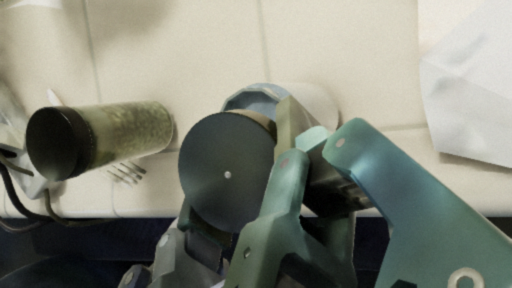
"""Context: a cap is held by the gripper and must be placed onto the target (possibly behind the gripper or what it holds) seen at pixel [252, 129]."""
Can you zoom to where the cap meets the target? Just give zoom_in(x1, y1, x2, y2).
zoom_in(160, 38, 410, 288)
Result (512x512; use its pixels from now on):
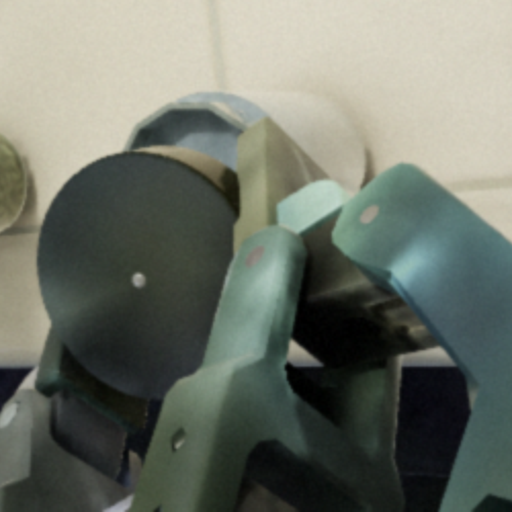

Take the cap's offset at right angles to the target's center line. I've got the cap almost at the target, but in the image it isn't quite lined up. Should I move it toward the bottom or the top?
top

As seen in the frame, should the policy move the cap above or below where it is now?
Above
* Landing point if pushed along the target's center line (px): [230, 239]
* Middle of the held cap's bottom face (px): [171, 264]

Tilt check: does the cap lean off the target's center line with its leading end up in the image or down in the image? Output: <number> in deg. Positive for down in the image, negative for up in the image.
-2
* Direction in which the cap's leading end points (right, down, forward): [0.42, -0.17, 0.89]
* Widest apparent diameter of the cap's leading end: 238 px
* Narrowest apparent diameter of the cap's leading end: 206 px
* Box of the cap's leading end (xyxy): [72, 145, 284, 377]
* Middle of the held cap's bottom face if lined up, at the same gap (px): [124, 203]
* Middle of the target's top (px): [189, 187]
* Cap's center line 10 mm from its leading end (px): [145, 277]

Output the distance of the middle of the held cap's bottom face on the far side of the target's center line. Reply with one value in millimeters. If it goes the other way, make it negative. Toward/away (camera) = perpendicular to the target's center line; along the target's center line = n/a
-5.5

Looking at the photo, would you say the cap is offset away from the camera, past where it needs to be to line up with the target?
No
